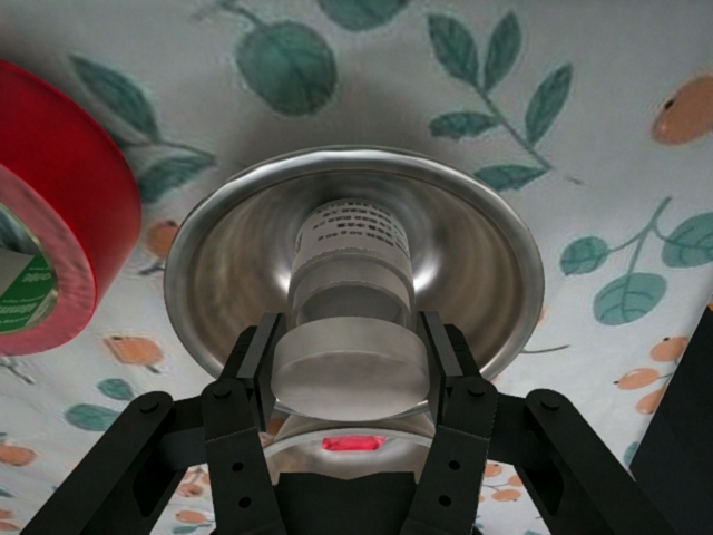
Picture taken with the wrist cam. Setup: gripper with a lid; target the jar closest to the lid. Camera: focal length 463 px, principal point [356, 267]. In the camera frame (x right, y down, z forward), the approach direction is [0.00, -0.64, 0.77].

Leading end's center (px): [350, 357]
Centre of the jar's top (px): [351, 325]
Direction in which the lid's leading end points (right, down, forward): [0.00, -0.78, 0.63]
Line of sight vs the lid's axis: 61.9°
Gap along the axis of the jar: 13 mm
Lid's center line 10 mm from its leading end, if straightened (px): [350, 382]
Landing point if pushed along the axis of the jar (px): [350, 329]
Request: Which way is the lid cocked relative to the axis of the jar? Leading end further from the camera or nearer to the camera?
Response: Nearer
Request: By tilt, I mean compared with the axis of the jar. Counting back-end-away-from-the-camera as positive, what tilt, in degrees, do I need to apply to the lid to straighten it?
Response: -11.0 degrees
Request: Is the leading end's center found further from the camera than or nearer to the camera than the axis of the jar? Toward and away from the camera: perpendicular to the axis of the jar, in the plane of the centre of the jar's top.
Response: Further
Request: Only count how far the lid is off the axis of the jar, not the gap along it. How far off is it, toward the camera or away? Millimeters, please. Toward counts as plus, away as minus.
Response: -2 mm
